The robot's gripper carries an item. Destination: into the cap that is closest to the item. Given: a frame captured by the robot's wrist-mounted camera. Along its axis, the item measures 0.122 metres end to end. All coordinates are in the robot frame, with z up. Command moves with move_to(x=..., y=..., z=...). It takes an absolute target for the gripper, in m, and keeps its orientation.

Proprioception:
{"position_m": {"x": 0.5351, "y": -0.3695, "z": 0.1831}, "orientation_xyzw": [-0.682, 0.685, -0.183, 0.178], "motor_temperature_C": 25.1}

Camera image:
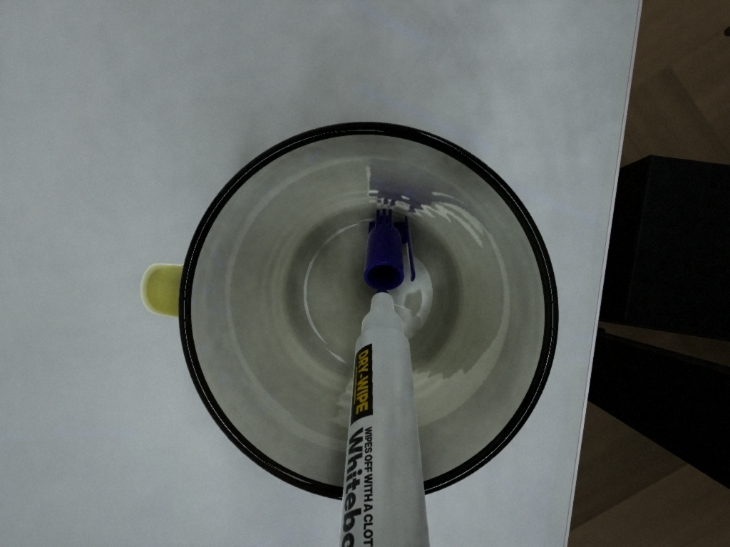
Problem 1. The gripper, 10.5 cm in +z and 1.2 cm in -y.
move_to(x=0.5351, y=-0.3815, z=0.2881)
